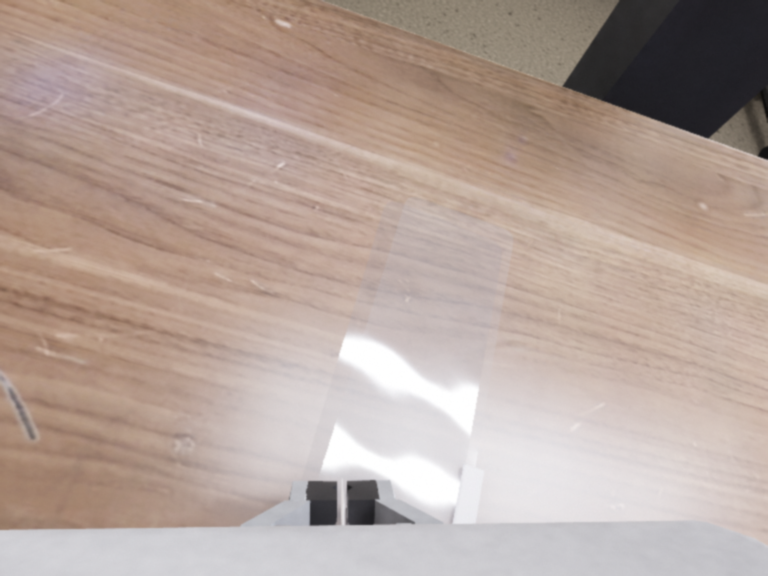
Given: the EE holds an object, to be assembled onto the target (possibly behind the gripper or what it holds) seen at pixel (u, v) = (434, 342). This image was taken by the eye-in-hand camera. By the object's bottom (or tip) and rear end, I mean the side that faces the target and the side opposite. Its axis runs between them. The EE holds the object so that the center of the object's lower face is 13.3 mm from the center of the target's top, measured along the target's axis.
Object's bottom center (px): (409, 376)
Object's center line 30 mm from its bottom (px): (439, 359)
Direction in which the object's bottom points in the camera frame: [-0.30, 0.35, 0.89]
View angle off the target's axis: 28 deg
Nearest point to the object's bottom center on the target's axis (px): (444, 331)
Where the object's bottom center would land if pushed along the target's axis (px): (401, 386)
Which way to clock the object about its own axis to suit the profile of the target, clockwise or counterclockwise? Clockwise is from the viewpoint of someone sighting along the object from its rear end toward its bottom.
Clockwise
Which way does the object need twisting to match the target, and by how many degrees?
Clockwise, 2°
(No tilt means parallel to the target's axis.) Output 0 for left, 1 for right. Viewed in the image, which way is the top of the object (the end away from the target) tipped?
1
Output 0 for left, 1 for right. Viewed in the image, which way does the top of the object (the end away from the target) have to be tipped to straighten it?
0
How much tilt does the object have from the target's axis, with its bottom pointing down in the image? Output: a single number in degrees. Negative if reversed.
-6
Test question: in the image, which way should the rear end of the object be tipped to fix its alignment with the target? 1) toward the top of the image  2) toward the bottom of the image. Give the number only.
1
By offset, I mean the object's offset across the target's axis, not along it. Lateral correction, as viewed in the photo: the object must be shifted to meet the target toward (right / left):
Right
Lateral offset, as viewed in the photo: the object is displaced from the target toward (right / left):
Left
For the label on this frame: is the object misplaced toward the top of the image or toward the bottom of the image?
Bottom
